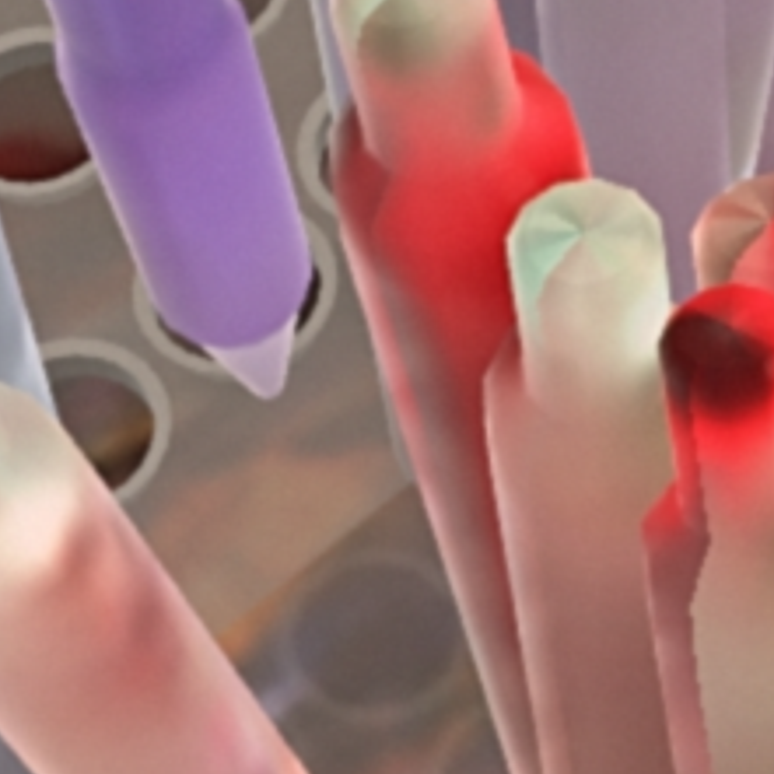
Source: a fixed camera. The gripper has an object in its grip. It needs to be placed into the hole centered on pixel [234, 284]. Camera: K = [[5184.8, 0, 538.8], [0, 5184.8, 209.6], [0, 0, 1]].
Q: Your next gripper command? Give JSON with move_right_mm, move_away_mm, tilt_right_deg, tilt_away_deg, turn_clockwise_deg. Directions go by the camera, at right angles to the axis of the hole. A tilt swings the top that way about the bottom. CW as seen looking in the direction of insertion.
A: {"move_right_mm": -0.3, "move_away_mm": 9.7, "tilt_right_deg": 2, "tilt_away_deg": 2, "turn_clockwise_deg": 0}
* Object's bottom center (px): (270, 392)
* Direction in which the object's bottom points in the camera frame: [0.11, 0.49, 0.86]
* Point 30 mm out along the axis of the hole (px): (163, 33)
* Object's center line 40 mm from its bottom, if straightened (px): (174, 52)
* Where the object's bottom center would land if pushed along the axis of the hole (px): (273, 402)
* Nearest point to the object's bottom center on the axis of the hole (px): (231, 273)
